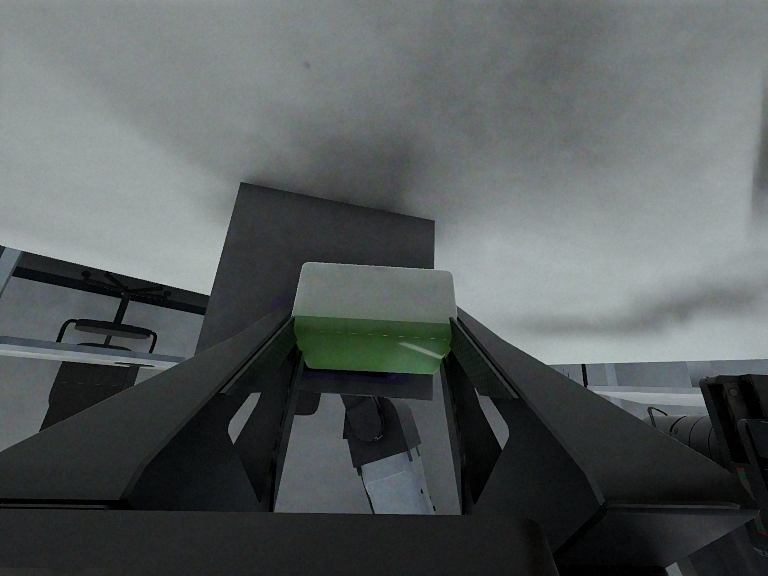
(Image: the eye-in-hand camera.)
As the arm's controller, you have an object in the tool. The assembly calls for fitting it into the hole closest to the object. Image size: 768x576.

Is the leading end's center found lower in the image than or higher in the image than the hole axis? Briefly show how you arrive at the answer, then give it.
Leading end at [373, 341], hole at [341, 341]
Gap along the axis ≈ 8.8 mm
Pushed straight in, it lands at [369, 344]
Its miss has a component of 2.5 px toward the bottom of the picture
Scale that way ≈ 2.27 px/mm
Offset = 2.5 / 2.27 = 1.1 mm
Final answer: lower
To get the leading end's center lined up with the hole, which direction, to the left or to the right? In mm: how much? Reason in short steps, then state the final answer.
Leading end at [373, 341], hole at [341, 341]
Gap along the axis ≈ 8.8 mm
Pushed straight in, it lands at [369, 344]
Its miss has a component of 27.9 px to the right
Scale that way ≈ 2.24 px/mm
Offset = 27.9 / 2.24 = 12.5 mm
Final answer: left, 12.5 mm
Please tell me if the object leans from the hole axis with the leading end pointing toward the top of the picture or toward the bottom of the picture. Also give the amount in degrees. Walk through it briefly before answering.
Leading end at [373, 341]
30 mm back along its center line: [376, 307]
If it were straight, that would be at [392, 328]
The difference has a component of 20.9 px toward the top of the picture
At about 2.91 px/mm, that's 20.9 / 2.91 = 7.2 mm
Its rear end leans asin(7.2 / 30) = 14° that way, so its leading end points toward the bottom of the picture
Final answer: down, 14 deg
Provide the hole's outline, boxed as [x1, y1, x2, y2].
[272, 303, 401, 378]
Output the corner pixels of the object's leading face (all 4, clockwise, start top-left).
[316, 311], [432, 317], [436, 375], [306, 369]
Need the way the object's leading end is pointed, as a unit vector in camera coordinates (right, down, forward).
[-0.06, 0.54, 0.84]
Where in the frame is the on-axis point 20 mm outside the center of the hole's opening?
[347, 333]
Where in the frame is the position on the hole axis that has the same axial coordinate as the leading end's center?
[343, 338]
